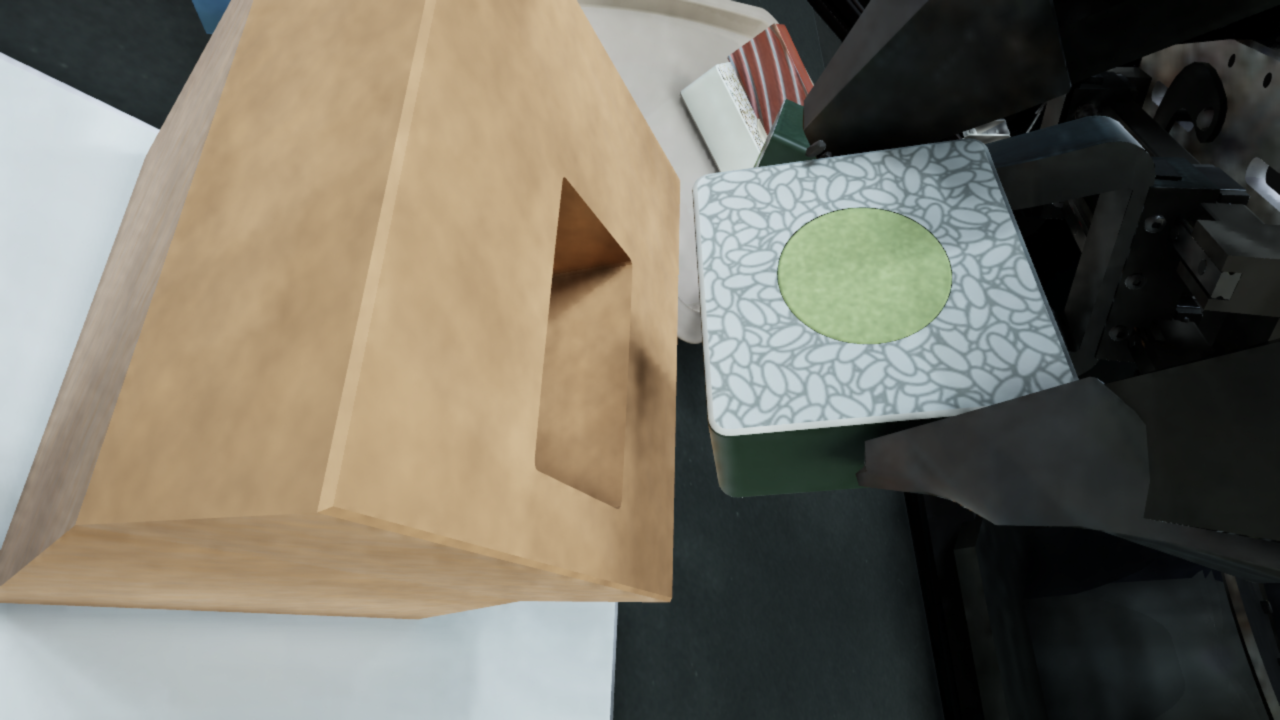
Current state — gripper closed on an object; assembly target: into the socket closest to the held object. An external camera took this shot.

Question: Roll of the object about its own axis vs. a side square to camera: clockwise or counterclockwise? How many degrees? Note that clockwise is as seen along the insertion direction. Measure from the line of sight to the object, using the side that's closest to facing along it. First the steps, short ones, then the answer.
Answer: Across its leading end, its midline runs from (697, 225) to (714, 471)
Square to the camera, that would run from (692, 194) to (718, 477)
So it's rolled about 31° clockwise
=> clockwise, 31 degrees
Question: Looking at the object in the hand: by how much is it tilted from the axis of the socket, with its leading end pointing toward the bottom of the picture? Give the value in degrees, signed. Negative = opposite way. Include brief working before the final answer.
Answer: Leading end at (705, 336)
30 mm back along its center line: (949, 313)
If it were straight, that would be at (959, 302)
The difference has a component of 10.9 px toward the bottom of the picture
At about 8.5 px/mm, that's 10.9 / 8.5 = 1.3 mm
Its back end leans asin(1.3 / 30) = 2° that way, so its leading end points toward the top of the picture
=> -2
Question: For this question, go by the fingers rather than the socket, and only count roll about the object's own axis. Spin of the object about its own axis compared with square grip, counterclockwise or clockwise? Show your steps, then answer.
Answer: Across its leading end, its midline runs from (697, 225) to (714, 471)
Square in the fingers, that would run from (696, 218) to (715, 475)
So it's rolled about 5° clockwise
=> clockwise
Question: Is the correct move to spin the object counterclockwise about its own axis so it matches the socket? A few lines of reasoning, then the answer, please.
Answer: Across its leading end, its midline runs from (697, 225) to (714, 471)
Matched to the socket, that would run from (696, 217) to (715, 475)
So it's rolled about 6° clockwise
=> yes
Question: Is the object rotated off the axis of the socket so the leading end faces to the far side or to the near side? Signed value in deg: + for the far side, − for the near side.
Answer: -14
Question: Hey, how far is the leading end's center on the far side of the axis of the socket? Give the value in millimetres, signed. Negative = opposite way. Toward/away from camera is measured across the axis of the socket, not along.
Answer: -1.9
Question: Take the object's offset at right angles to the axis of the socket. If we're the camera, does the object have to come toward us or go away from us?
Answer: away from us
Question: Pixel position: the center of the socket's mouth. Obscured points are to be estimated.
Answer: (592, 346)
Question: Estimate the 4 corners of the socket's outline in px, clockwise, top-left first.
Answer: (562, 173), (633, 262), (621, 511), (533, 468)
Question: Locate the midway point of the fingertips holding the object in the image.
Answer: (850, 311)
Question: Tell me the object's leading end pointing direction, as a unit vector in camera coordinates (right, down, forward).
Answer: [-0.99, 0.09, 0.13]
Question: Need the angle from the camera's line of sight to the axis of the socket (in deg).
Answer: 65 degrees
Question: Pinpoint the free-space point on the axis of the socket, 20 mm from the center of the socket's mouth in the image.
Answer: (732, 327)
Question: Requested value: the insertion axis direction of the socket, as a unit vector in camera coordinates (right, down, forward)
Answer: [-0.92, 0.12, 0.37]
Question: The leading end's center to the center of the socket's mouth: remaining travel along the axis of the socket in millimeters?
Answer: 16.8 mm
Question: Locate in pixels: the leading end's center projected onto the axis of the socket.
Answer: (708, 330)
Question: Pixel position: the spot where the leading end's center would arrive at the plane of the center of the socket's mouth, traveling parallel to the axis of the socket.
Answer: (587, 352)
